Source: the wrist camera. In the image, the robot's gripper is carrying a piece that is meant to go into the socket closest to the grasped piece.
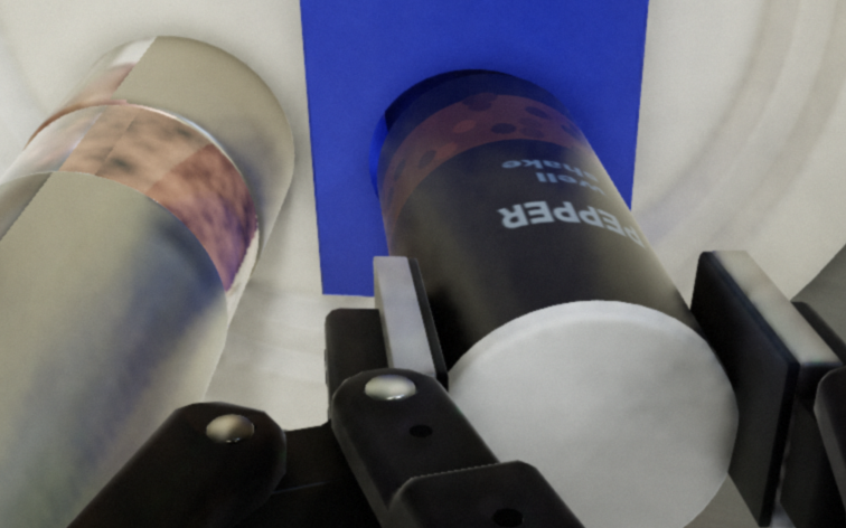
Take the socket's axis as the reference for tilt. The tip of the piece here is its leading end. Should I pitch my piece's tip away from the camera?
No.
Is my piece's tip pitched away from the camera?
Yes.
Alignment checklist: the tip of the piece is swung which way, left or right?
left
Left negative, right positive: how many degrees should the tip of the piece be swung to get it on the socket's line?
12°
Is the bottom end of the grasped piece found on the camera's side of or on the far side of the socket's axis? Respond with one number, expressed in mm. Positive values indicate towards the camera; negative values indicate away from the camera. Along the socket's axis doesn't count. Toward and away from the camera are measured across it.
3
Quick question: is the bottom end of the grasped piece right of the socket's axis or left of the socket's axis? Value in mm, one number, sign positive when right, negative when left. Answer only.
1
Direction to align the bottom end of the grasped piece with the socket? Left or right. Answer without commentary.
Left
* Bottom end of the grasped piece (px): [480, 171]
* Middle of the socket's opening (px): [474, 167]
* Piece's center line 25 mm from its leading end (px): [502, 230]
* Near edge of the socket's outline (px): [488, 69]
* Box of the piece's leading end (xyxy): [376, 71, 584, 264]
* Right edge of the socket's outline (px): [583, 182]
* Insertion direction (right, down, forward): [0.18, -0.53, 0.83]
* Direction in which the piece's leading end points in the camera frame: [-0.03, -0.45, 0.89]
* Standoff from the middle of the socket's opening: 7 mm
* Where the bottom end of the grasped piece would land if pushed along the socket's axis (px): [483, 153]
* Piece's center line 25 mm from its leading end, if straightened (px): [471, 242]
